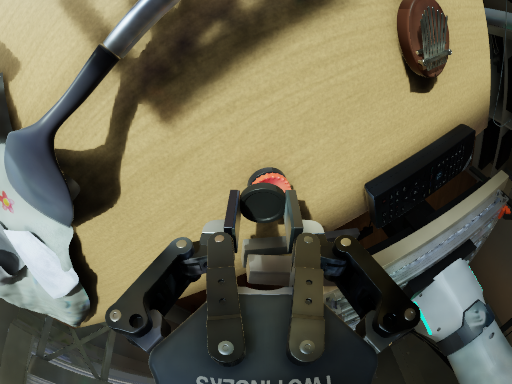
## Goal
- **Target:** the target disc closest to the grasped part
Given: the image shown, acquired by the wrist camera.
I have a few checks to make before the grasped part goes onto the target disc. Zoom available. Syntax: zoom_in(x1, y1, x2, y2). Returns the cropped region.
zoom_in(210, 150, 320, 260)
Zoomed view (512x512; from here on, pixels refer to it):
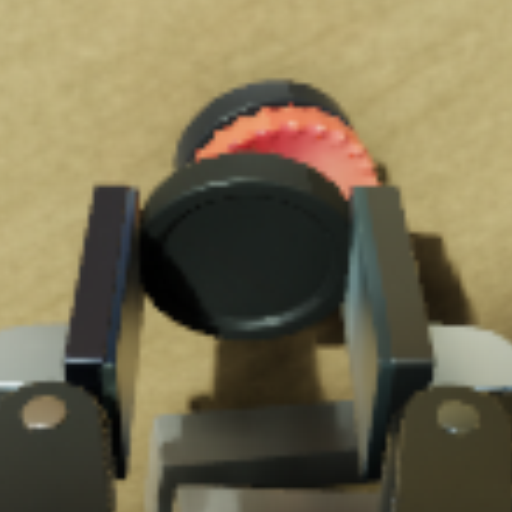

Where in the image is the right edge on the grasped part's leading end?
[354, 213]

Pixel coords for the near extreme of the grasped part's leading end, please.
[215, 152]

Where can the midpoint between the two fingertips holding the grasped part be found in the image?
[246, 240]

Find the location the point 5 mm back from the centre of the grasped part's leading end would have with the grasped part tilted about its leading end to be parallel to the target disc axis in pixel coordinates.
[254, 257]

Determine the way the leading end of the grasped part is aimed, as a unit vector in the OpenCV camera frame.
[0.02, -0.65, 0.76]

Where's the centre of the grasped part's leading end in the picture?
[247, 235]

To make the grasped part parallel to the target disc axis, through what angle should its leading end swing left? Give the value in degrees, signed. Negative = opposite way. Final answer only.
12

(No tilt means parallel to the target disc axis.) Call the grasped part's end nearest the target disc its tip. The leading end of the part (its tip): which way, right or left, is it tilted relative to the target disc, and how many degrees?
Right, 12°

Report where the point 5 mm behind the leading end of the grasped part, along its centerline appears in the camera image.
[247, 259]

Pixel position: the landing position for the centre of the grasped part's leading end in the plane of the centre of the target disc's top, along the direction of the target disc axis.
[229, 180]

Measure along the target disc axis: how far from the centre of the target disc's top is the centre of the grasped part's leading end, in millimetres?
14 mm

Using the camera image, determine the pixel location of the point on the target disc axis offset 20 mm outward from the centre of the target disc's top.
[316, 290]

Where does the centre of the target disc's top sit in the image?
[285, 209]

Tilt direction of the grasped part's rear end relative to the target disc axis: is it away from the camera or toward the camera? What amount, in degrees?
away, 1°

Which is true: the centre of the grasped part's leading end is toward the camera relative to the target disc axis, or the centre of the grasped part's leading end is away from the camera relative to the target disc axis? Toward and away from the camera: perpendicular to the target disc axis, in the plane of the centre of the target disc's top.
toward

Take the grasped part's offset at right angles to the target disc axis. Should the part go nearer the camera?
No

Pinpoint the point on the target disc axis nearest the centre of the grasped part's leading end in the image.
[306, 264]
